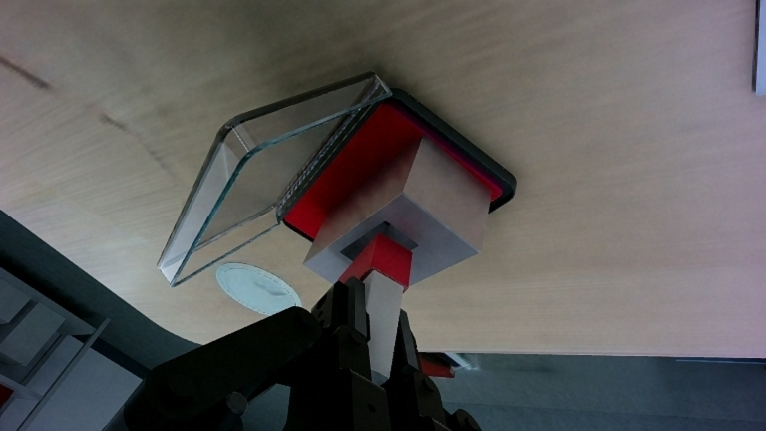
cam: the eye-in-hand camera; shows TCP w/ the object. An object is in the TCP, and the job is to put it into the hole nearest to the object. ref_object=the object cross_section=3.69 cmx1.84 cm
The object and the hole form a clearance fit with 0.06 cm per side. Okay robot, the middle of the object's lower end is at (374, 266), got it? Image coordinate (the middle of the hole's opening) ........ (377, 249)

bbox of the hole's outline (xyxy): [339, 220, 419, 273]
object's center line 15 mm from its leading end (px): (369, 289)
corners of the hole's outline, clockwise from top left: (339, 252), (385, 220), (419, 245), (370, 273)
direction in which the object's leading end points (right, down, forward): [0.13, -0.58, 0.80]
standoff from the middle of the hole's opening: 5.9 mm
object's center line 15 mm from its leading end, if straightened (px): (364, 293)
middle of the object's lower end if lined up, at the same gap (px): (373, 259)
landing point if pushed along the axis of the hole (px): (377, 256)
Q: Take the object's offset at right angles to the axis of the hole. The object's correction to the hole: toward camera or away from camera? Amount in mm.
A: Toward camera, 5.6 mm.
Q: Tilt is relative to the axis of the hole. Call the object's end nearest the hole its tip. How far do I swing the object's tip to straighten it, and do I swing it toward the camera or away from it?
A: 13°, toward the camera
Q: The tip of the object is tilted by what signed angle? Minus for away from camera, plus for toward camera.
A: -13°
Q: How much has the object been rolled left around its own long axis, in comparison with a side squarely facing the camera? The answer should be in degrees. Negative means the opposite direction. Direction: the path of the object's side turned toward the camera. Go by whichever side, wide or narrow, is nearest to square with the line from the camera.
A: -24
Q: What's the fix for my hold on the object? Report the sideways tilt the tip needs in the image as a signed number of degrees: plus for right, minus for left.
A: 5°
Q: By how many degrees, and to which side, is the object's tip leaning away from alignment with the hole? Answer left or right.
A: 5 degrees, left
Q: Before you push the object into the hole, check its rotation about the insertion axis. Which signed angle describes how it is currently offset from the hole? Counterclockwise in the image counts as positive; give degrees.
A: +7°
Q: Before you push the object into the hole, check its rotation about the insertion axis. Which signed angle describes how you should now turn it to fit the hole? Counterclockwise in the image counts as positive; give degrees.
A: -7°
